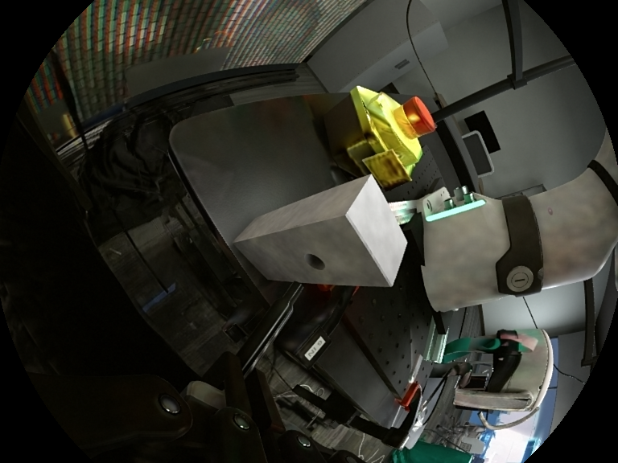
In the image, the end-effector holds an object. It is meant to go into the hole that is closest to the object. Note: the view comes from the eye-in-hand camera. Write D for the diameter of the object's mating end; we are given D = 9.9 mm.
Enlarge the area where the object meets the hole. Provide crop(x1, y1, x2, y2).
crop(230, 240, 350, 360)
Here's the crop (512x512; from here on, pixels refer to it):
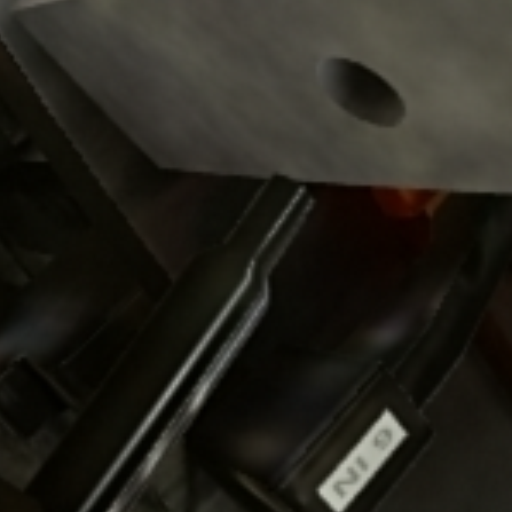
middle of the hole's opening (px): [360, 92]
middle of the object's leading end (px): [292, 189]
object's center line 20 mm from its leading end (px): [194, 332]
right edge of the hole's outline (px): [403, 121]
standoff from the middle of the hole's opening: 10.9 mm
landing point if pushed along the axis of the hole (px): [339, 119]
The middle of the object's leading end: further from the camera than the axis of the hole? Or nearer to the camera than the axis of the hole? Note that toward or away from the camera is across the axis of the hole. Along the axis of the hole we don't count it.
further
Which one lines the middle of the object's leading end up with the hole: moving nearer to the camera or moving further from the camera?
nearer
